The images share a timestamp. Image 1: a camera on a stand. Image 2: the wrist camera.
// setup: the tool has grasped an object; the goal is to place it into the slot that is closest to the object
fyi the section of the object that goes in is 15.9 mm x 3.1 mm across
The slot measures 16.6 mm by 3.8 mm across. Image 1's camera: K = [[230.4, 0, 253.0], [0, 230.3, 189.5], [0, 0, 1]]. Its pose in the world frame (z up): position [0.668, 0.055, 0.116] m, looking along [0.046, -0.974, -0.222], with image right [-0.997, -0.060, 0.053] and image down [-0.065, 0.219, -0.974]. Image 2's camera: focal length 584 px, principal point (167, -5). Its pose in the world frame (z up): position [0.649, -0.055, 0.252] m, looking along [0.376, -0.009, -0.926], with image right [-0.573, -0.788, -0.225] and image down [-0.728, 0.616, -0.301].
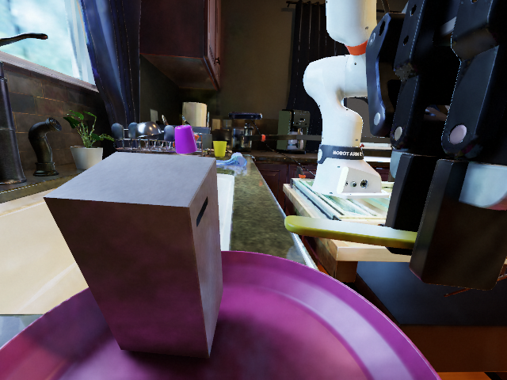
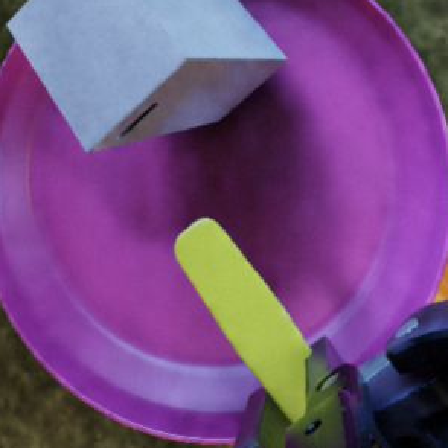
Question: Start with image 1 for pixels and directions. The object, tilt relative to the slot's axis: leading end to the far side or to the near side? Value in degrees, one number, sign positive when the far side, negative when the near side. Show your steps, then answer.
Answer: Leading end at (285, 222)
30 mm back along its center line: (369, 234)
If it were straight, that would be at (371, 229)
The difference has a component of 1.2 px to the far side
At about 1.34 px/mm, that's 1.2 / 1.34 = 0.9 mm
Its rear end leans asin(0.9 / 30) = 2° that way, so its leading end points to the near side
Answer: -2

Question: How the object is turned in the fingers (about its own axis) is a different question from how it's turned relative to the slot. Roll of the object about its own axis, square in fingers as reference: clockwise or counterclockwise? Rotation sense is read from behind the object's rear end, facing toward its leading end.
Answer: clockwise

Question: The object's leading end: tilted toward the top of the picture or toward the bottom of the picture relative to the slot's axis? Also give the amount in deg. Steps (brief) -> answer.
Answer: Leading end at (285, 222)
30 mm back along its center line: (369, 234)
If it were straight, that would be at (371, 229)
The difference has a component of 5.1 px toward the bottom of the picture
At about 2.88 px/mm, that's 5.1 / 2.88 = 1.8 mm
Its rear end leans asin(1.8 / 30) = 3° that way, so its leading end points toward the top of the picture
Answer: up, 3°

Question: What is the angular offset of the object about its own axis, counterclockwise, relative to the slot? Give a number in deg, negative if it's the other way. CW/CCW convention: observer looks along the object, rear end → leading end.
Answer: -21

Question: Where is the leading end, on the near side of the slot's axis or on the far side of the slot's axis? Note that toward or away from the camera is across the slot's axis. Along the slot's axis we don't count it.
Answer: near side

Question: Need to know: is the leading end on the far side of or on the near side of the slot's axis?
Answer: near side
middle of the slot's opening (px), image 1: (202, 210)
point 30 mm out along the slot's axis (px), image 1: (281, 216)
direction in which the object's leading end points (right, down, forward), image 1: [-0.99, -0.13, 0.02]
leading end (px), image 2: (188, 227)
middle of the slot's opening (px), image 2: (137, 121)
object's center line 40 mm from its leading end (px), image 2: (286, 368)
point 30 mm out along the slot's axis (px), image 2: (199, 212)
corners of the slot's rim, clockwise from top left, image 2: (114, 139), (154, 103), (160, 102), (121, 138)
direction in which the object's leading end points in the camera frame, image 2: [-0.59, -0.74, 0.31]
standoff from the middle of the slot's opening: 31.1 mm
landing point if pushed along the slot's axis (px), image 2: (124, 132)
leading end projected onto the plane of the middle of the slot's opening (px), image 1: (198, 216)

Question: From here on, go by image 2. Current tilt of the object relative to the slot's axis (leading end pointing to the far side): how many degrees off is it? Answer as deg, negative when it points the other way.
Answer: -4
